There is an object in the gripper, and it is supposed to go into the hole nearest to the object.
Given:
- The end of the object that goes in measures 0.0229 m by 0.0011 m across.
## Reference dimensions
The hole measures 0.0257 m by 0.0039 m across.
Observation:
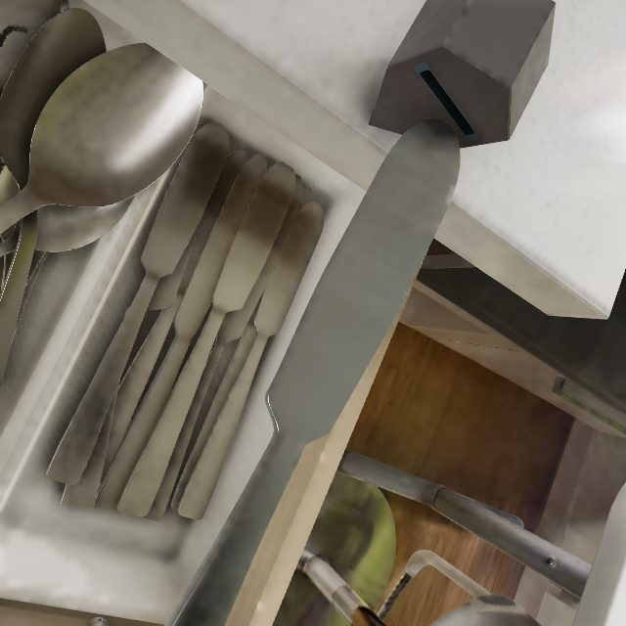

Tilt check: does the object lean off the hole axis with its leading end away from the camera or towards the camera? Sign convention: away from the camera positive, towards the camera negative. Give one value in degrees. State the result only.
3.2

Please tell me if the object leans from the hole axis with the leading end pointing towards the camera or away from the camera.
away

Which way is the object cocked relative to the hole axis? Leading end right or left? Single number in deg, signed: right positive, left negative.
-1.0

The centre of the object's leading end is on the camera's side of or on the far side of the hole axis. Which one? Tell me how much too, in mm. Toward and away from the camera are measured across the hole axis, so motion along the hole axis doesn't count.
0 mm

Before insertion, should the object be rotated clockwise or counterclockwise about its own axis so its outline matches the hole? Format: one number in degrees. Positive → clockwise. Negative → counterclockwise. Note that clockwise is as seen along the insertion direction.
16.9

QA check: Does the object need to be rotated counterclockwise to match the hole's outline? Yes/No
No

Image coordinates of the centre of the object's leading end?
(447, 124)

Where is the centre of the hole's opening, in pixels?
(448, 104)

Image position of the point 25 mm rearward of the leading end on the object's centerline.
(411, 193)

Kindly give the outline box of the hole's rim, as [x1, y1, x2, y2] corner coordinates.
[418, 69, 476, 135]

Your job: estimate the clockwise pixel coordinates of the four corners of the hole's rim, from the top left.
(418, 72), (428, 69), (476, 133), (465, 135)

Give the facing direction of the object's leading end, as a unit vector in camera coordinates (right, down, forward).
[0.46, -0.85, 0.25]

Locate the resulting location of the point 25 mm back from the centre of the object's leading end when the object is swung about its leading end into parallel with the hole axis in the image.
(409, 194)

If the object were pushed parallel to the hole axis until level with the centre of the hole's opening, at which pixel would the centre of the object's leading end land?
(456, 108)

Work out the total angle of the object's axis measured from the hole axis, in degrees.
3.3
